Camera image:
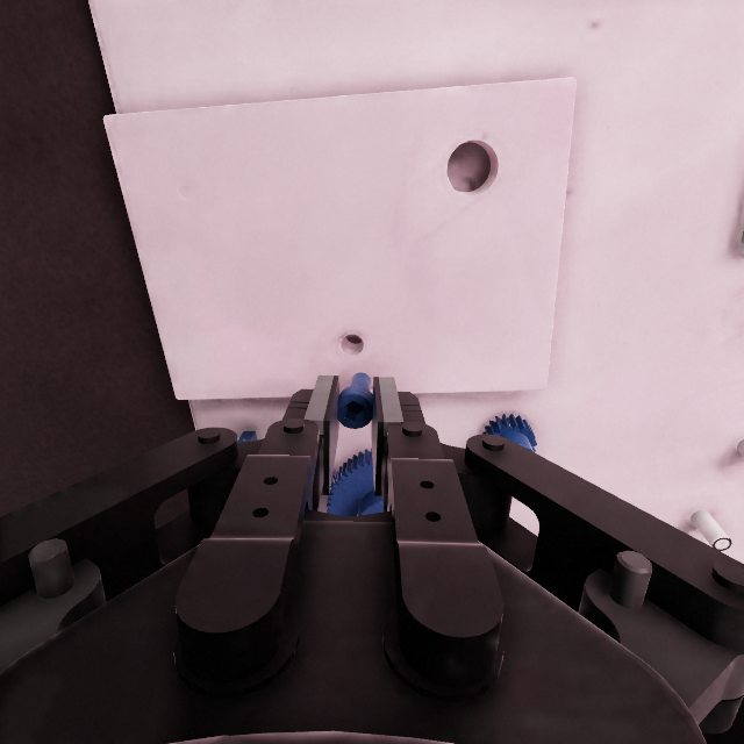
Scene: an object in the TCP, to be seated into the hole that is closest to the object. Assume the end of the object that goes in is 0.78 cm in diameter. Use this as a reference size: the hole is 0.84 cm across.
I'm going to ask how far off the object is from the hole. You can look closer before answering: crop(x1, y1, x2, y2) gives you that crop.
crop(270, 290, 420, 440)
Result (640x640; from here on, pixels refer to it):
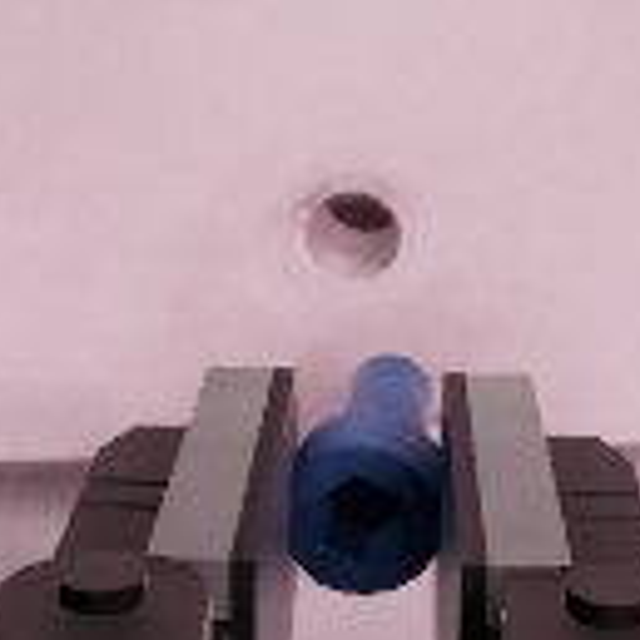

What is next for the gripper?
Swing the object's rear end 5° away from the camera, pivoting on its leading end. Shift the object 6.6 mm left and 9.2 mm toward the camera. Then slide it straight in.
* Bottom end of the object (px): x=390, y=394
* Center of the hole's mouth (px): x=351, y=237
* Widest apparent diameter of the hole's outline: 94 px
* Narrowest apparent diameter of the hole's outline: 87 px
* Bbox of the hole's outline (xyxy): [305, 193, 397, 281]
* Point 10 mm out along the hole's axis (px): x=339, y=280
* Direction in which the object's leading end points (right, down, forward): [0.06, -0.33, 0.94]
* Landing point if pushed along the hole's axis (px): x=400, y=346
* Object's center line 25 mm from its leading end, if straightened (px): x=362, y=537
